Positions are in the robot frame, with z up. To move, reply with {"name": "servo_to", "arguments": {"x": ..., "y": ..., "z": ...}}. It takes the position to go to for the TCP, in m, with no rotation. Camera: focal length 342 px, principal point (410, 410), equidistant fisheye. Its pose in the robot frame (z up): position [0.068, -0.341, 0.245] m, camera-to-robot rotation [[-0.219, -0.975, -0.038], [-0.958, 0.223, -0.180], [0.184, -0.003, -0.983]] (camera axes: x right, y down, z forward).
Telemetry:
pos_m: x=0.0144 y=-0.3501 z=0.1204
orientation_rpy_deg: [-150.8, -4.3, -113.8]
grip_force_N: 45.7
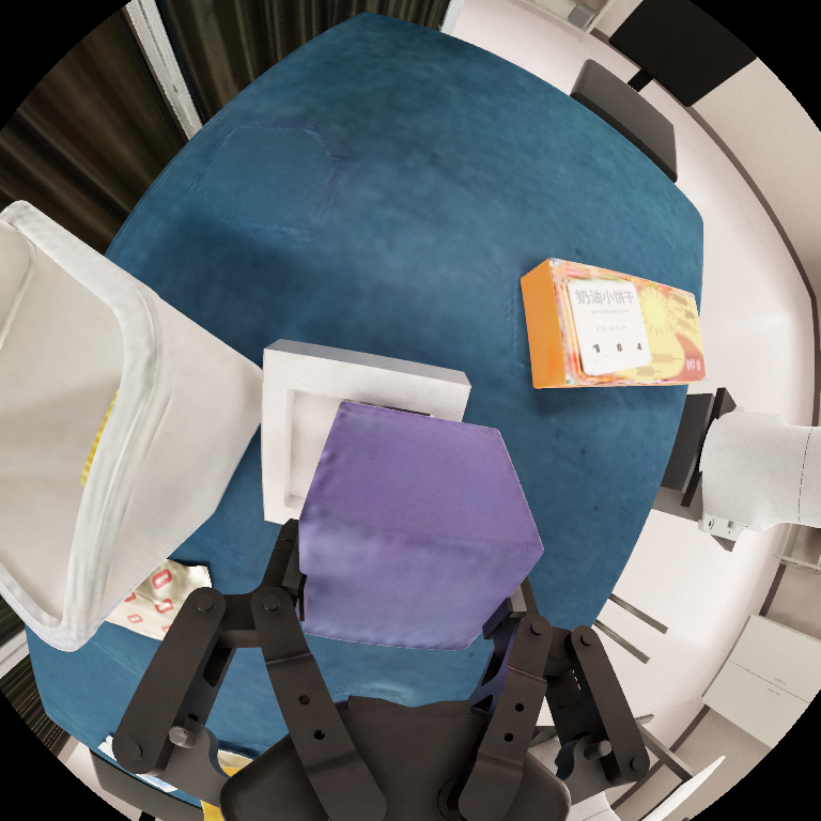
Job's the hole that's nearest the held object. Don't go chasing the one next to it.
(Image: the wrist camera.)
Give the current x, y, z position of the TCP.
x=0.0144 y=-0.3501 z=0.1204

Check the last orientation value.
[-150.8, -4.3, -113.8]
